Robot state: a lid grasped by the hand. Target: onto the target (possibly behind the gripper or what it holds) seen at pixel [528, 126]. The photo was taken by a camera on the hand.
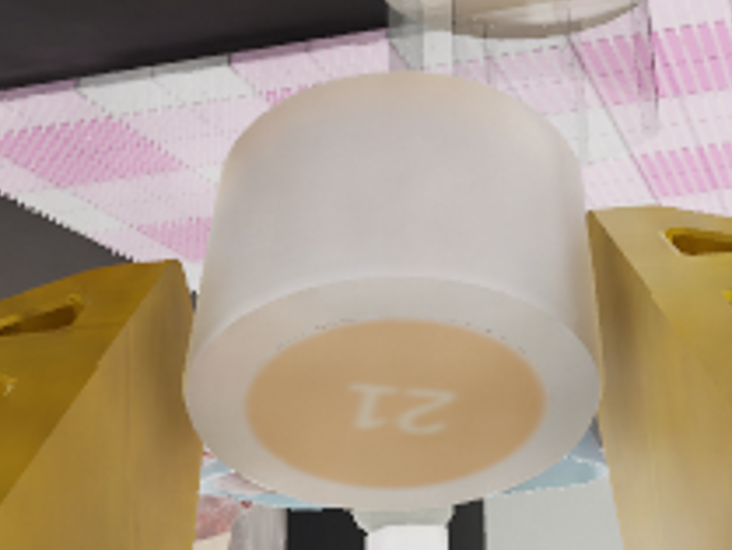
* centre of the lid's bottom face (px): (404, 200)
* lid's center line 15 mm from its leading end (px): (398, 362)
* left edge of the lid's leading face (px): (220, 206)
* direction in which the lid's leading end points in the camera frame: [-0.08, -0.64, 0.76]
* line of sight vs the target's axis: 67.8 degrees
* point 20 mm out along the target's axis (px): (540, 374)
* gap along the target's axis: 6 mm
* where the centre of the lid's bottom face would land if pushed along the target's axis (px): (404, 127)
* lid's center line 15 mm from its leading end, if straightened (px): (404, 395)
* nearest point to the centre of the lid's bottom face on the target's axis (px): (531, 198)

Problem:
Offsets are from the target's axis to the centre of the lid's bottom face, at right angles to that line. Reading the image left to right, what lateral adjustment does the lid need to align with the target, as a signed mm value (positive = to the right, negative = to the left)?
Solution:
+10 mm

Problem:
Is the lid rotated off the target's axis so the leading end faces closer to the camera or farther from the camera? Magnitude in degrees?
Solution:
farther, 22.5 degrees

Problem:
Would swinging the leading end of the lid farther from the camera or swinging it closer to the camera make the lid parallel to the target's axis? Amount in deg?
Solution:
closer, 22.5 degrees
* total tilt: 22.5 degrees
